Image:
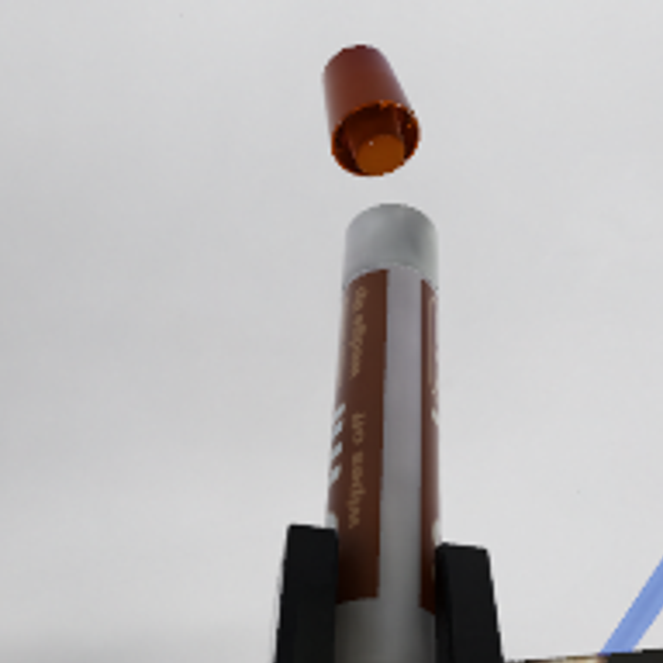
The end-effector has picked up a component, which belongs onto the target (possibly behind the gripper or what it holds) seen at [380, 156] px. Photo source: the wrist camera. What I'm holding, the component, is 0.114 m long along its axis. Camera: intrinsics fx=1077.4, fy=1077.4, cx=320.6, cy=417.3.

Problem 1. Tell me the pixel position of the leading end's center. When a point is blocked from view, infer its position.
(391, 239)

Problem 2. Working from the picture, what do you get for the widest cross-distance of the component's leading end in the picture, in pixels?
95 px

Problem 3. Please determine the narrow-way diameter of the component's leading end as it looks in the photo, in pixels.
72 px

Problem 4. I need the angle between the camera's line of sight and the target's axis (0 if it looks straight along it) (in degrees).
39 degrees

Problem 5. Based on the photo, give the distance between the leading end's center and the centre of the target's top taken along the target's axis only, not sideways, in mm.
20 mm

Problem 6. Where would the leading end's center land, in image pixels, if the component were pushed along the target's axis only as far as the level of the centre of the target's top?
(371, 172)

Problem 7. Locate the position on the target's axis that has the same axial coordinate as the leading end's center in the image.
(402, 223)

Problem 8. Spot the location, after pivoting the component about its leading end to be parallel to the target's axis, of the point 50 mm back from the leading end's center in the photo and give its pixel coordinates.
(455, 449)

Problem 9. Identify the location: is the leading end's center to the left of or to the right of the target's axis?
left

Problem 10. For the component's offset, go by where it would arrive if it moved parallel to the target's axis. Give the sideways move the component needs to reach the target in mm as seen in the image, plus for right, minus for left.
+3 mm

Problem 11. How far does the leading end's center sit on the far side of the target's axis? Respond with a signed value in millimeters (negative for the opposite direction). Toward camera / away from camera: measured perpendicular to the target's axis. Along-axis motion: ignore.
3

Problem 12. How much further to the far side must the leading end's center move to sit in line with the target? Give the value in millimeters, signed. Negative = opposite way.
-3

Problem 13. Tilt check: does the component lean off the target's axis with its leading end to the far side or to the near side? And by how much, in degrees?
far side, 4 degrees

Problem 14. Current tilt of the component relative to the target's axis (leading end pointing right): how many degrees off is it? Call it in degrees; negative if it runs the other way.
12

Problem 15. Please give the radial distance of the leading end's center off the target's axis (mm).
4 mm
